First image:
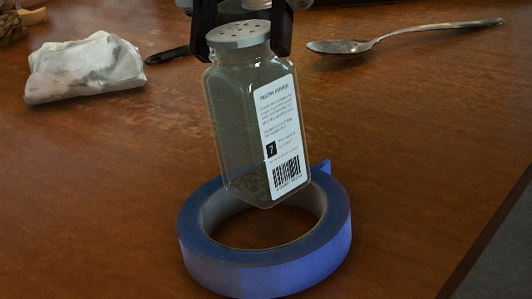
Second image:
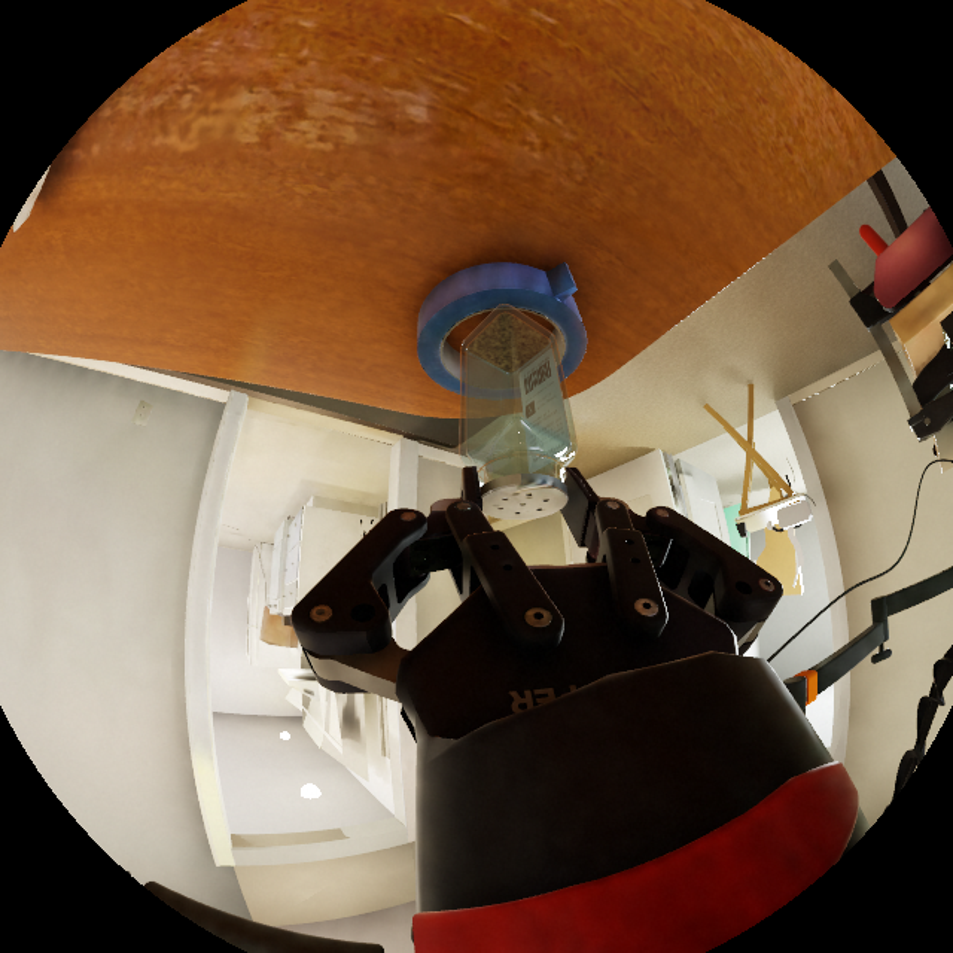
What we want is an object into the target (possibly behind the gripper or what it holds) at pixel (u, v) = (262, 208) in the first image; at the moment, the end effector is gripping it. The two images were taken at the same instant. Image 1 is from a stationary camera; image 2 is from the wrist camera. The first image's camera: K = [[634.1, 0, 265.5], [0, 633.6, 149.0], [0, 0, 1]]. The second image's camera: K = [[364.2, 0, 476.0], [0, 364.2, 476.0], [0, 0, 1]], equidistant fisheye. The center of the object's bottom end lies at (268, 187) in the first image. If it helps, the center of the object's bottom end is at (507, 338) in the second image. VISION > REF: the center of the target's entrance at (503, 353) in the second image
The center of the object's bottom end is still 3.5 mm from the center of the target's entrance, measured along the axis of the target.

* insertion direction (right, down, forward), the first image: [0.14, 0.84, 0.52]

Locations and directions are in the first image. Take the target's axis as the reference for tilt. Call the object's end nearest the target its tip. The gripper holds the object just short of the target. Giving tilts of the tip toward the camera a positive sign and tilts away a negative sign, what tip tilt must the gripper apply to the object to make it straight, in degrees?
-5°

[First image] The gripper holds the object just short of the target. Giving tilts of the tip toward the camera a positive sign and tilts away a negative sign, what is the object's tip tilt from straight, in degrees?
+5°
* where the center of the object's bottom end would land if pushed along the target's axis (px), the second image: (507, 334)
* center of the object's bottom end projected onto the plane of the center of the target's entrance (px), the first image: (269, 192)

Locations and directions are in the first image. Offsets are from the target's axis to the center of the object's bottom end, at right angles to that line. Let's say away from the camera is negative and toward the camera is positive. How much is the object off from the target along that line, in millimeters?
-16.5 mm
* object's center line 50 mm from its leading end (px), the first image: (255, 116)

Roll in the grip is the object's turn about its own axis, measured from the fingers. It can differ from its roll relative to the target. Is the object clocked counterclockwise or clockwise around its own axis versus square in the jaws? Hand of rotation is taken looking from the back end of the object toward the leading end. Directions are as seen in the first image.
clockwise
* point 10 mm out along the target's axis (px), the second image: (504, 365)
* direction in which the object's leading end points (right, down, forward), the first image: [0.16, 0.88, 0.44]
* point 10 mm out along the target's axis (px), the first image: (259, 195)

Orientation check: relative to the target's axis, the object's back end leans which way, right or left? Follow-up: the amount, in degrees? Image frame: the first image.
0 degrees

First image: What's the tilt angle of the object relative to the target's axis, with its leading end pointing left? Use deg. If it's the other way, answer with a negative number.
0
